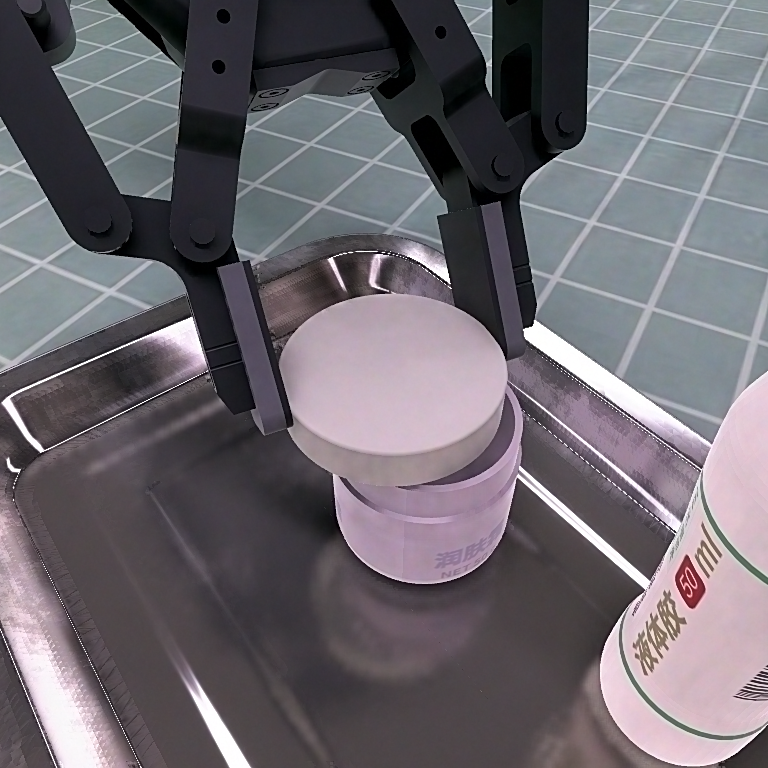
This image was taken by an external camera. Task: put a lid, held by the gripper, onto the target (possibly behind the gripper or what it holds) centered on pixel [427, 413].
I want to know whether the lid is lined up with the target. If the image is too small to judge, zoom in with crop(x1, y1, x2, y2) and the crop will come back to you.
crop(190, 190, 650, 650)
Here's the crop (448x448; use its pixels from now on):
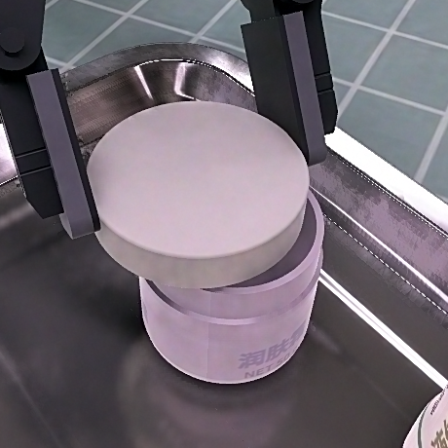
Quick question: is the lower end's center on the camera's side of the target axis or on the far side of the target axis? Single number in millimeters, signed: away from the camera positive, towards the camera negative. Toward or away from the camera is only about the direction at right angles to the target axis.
+3.6
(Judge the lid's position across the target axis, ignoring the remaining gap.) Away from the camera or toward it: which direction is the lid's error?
Away from the camera.
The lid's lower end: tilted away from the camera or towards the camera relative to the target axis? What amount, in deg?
Towards, 0.6°
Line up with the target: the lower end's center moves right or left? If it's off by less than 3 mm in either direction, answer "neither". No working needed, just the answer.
Right
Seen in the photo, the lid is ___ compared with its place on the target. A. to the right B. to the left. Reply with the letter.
B
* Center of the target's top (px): (231, 218)
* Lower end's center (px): (196, 202)
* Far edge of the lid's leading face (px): (201, 132)
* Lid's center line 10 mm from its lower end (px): (197, 173)
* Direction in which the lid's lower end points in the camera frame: [0.00, 0.70, 0.71]
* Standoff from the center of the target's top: 1.2 mm
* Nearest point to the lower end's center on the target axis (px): (231, 214)
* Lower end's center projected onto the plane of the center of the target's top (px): (196, 205)
